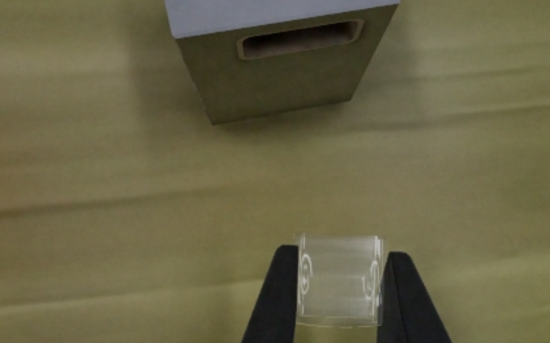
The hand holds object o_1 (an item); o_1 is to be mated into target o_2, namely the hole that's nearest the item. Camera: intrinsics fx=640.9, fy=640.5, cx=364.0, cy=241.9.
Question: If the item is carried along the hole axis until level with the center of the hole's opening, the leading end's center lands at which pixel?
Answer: (298, 41)

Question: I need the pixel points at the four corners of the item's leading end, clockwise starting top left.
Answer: (293, 231), (389, 235), (382, 242), (292, 238)

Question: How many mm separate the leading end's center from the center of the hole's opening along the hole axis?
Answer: 35.8 mm

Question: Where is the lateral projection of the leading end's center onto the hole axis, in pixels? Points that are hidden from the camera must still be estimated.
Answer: (342, 236)

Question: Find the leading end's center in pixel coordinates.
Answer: (340, 237)

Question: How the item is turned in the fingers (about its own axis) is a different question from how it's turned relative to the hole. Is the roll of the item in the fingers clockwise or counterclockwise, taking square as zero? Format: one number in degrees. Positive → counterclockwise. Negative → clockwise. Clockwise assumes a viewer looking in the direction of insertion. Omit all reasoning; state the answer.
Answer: +0.2

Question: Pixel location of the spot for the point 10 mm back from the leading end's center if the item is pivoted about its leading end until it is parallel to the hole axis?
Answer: (351, 291)

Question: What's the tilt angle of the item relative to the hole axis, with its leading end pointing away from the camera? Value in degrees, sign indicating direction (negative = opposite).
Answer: +9.5

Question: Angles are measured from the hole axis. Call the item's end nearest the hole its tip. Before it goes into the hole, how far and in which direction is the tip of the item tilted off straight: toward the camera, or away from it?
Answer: 9.5° away from the camera

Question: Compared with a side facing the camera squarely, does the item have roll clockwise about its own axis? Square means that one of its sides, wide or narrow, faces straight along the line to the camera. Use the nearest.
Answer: yes

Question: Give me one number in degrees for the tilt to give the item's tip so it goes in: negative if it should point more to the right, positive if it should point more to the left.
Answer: +13.6°

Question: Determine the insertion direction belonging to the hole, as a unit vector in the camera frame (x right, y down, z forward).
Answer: [-0.21, -0.98, 0.00]

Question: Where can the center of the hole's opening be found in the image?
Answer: (300, 40)

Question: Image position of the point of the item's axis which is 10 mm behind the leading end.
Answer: (338, 292)
